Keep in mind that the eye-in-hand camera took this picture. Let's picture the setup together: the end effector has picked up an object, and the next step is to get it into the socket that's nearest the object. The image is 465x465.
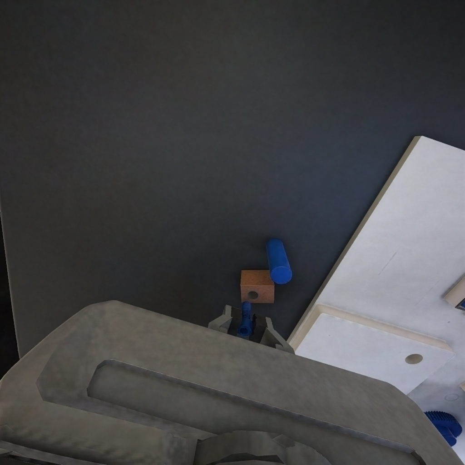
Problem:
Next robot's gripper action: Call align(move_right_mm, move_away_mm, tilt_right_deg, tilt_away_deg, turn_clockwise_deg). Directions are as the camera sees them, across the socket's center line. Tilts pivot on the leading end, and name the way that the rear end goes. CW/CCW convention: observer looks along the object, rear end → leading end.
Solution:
align(5.8, -5.0, 2, -4, 0)
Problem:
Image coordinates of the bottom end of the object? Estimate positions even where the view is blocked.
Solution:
(246, 304)
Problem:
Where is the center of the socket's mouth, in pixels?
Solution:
(252, 295)
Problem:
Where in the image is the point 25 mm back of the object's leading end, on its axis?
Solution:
(245, 327)
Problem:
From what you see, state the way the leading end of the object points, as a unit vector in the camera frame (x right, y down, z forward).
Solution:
[0.11, -0.46, 0.88]
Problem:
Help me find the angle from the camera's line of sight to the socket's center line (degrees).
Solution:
41 degrees
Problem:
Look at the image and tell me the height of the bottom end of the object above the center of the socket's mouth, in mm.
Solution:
6.8 mm
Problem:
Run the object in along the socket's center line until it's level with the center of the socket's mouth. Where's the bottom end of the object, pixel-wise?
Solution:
(246, 299)
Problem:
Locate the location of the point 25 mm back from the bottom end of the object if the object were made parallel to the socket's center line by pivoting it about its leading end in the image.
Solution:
(246, 326)
